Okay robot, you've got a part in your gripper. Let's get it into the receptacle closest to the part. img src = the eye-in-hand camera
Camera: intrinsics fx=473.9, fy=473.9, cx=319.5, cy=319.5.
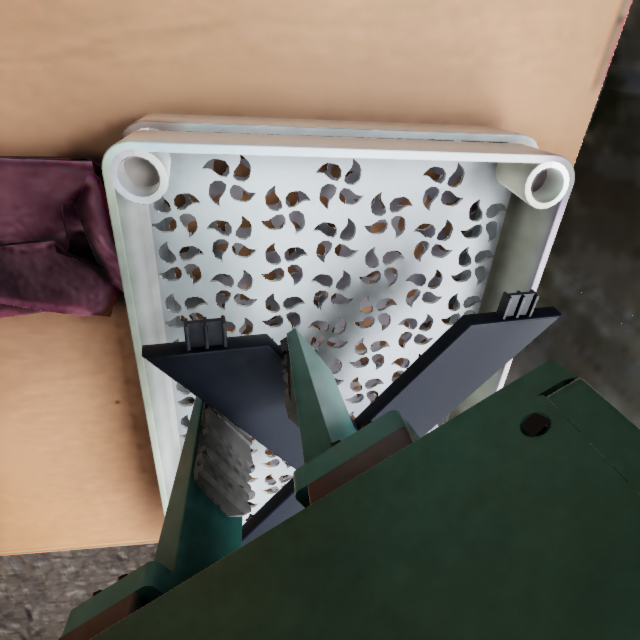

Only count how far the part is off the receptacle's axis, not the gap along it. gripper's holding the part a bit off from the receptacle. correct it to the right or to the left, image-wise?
to the left

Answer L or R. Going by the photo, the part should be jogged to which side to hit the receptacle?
L

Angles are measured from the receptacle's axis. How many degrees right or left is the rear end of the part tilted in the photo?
5° right.

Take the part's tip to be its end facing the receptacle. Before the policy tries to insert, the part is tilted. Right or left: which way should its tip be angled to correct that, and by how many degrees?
Right, 5 degrees

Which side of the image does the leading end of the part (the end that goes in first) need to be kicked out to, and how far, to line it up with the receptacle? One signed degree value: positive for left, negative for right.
-5°

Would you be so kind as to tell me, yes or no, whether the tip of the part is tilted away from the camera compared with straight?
No

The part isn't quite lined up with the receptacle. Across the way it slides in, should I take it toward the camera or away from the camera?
away

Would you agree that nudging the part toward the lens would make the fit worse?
Yes

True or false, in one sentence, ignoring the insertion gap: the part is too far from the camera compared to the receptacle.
False, it is not too far from the camera.
